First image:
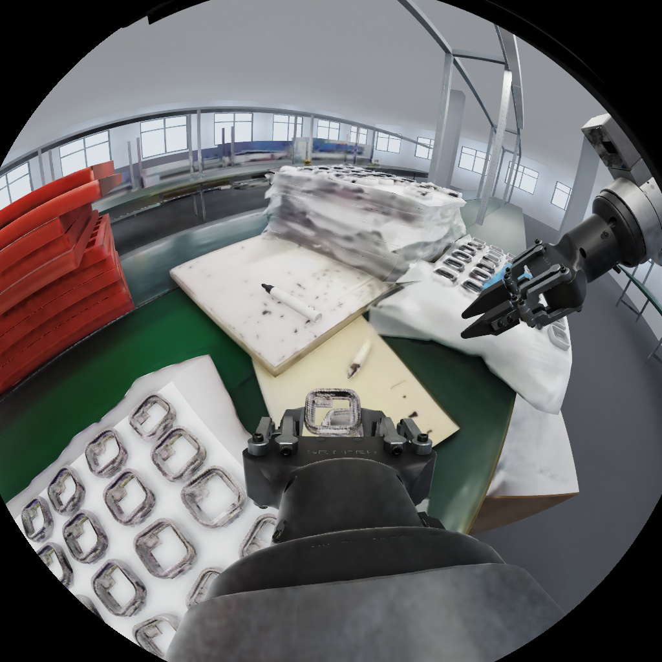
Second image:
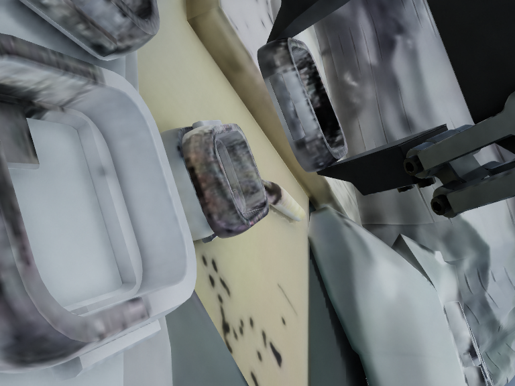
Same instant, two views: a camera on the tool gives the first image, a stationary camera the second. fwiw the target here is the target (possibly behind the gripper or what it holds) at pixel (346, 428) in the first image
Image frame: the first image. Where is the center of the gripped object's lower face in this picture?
(332, 413)

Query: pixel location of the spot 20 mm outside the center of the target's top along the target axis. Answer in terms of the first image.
(349, 418)

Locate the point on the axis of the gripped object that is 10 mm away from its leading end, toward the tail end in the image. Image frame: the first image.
(333, 408)

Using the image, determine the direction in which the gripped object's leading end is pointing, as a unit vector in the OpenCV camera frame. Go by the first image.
[-0.04, 0.71, 0.70]

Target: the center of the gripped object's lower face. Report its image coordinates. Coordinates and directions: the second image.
(291, 110)

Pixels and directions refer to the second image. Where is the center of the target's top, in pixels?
(242, 172)

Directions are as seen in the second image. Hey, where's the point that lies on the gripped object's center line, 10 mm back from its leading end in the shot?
(315, 99)

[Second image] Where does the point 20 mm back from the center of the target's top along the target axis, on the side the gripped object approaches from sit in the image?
(289, 155)

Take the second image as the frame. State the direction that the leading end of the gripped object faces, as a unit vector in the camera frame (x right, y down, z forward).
[-0.88, 0.34, 0.34]

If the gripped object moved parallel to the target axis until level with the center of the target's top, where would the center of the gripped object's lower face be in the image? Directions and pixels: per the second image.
(229, 133)

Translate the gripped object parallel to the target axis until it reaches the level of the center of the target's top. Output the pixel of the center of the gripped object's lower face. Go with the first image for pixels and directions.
(330, 427)

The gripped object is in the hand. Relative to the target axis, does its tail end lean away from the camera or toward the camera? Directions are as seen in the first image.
toward

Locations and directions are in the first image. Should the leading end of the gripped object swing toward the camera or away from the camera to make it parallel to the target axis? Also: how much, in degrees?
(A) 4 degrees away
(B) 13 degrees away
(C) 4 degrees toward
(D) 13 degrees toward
C

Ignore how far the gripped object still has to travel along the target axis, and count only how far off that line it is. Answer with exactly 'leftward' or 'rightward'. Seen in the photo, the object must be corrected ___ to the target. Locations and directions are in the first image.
rightward

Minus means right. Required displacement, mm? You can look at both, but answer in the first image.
-16 mm

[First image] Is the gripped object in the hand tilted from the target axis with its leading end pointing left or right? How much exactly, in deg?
right, 1 degree

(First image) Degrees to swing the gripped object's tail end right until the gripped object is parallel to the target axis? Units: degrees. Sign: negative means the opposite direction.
1
